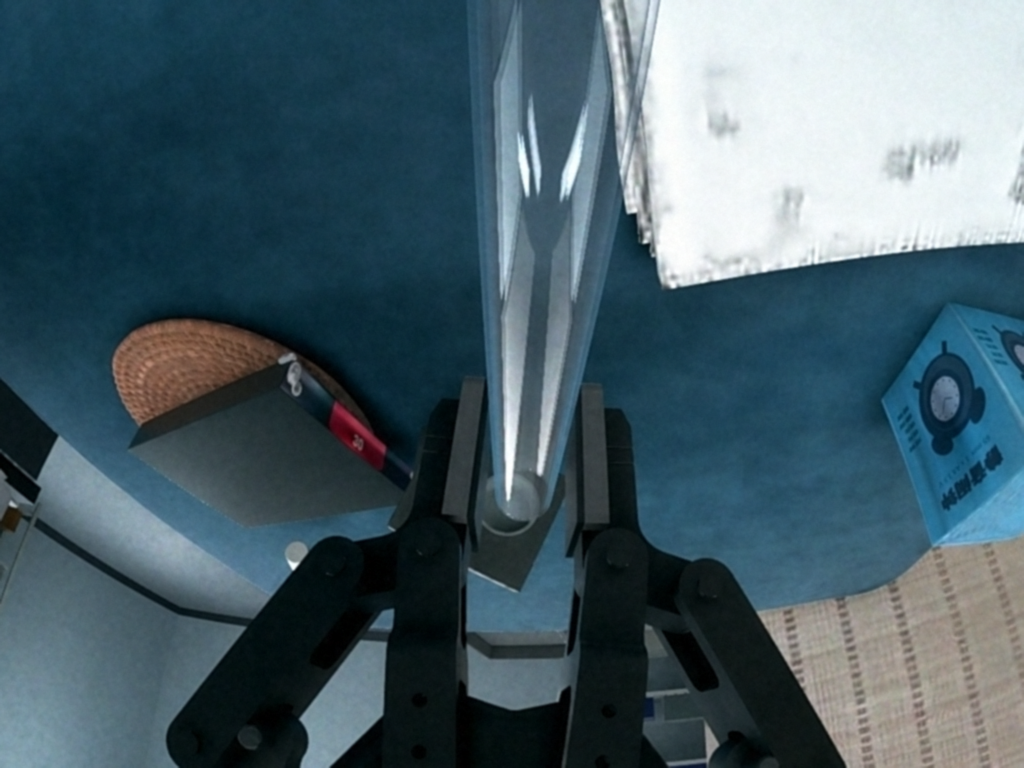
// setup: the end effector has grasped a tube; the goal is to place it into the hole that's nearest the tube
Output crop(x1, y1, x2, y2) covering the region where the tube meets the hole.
crop(410, 380, 600, 570)
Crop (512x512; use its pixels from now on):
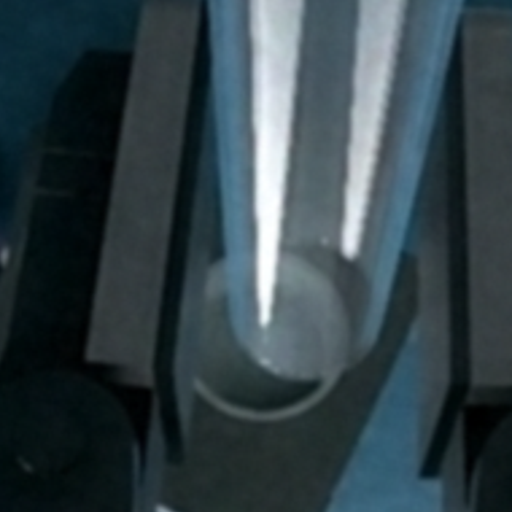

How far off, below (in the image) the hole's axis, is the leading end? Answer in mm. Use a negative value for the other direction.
-2.1

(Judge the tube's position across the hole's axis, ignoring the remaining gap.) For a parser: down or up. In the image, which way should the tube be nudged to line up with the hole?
down

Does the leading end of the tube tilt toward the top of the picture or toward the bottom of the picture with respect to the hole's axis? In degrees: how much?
Down, 8 degrees

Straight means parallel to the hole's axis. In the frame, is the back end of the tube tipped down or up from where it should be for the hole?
up

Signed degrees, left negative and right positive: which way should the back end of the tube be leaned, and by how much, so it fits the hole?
+3°

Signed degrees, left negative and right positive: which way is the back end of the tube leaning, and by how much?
-3°
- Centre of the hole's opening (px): [262, 334]
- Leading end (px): [306, 308]
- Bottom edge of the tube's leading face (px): [306, 382]
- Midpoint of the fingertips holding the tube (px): [323, 119]
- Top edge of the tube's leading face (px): [305, 238]
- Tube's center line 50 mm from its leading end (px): [320, 153]

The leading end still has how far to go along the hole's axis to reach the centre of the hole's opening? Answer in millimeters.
Unclear when looking along the axis: roughly 0 to 14 mm. A look from the side would settle it.
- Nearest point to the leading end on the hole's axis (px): [265, 324]
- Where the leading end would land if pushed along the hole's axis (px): [301, 319]
